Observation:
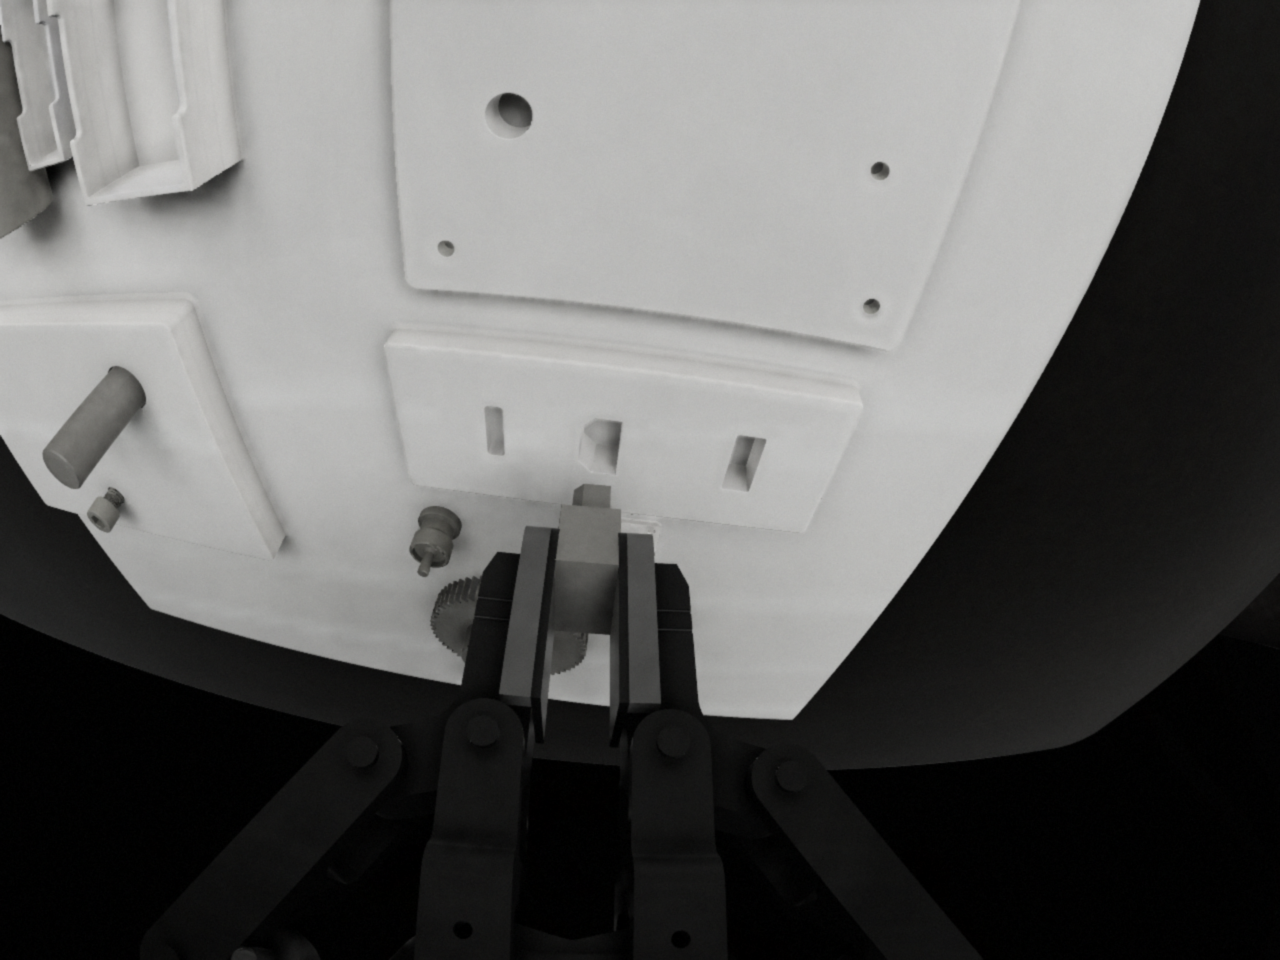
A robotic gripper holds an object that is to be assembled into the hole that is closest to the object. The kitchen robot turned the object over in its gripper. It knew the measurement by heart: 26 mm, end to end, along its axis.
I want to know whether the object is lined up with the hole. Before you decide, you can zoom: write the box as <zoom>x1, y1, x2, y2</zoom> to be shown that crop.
<zoom>410, 360, 720, 670</zoom>
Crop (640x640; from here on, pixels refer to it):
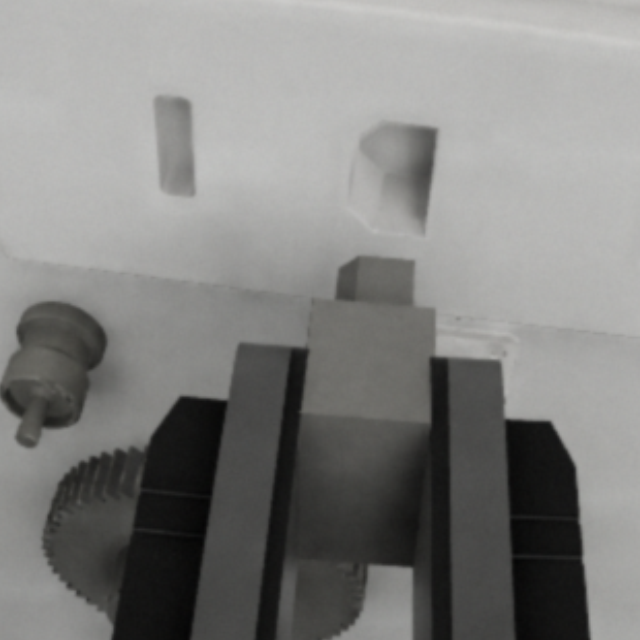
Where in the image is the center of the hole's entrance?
[390, 181]
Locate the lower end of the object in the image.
[372, 316]
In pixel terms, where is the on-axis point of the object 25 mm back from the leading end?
[360, 489]
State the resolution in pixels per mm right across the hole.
8.1
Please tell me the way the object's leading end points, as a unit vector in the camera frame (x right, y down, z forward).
[-0.02, -0.61, 0.79]
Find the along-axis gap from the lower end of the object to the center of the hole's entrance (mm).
23.5 mm
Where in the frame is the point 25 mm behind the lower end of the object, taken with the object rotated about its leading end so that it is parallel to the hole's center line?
[342, 510]
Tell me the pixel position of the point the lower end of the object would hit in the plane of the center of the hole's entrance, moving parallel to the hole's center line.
[394, 170]
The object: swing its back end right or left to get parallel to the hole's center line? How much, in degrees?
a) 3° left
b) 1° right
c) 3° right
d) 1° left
a
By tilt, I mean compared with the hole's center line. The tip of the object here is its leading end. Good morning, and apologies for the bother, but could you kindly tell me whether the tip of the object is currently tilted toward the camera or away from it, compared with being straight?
Away
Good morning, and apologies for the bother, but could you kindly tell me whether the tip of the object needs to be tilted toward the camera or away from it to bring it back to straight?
Toward
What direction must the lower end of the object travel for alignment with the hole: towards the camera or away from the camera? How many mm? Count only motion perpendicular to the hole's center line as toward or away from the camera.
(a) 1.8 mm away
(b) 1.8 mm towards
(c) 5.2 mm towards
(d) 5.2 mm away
a
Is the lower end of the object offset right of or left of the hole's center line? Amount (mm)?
Right, 0.3 mm
